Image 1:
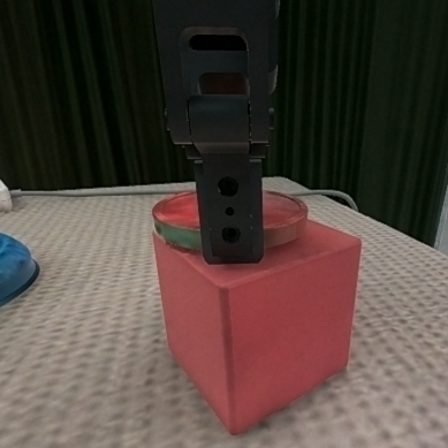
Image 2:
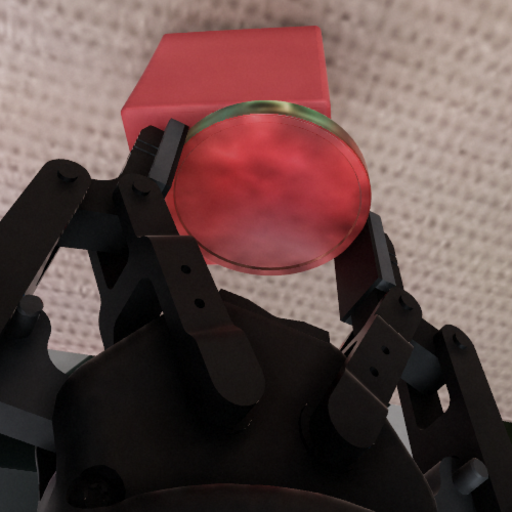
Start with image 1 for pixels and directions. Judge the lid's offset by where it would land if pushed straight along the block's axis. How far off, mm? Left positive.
9 mm
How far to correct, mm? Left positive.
-9 mm
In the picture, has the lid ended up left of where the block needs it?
Yes
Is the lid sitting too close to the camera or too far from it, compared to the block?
Too far
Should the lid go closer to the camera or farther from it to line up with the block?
Closer
